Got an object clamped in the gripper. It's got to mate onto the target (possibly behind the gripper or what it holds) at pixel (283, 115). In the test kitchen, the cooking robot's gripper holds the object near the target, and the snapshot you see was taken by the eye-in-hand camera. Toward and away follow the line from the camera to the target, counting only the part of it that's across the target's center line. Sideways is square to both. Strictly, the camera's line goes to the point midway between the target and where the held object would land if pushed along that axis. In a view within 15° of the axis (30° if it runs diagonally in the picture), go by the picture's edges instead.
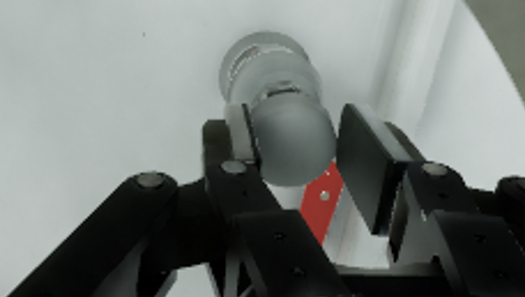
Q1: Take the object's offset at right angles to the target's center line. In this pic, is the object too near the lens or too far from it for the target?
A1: Too near
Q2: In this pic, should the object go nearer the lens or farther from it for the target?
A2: Farther
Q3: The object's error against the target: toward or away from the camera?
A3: Toward
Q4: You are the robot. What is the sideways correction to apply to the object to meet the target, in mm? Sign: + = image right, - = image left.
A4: +2.3 mm
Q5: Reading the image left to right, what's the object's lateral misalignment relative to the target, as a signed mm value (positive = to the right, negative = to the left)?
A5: -2.3 mm
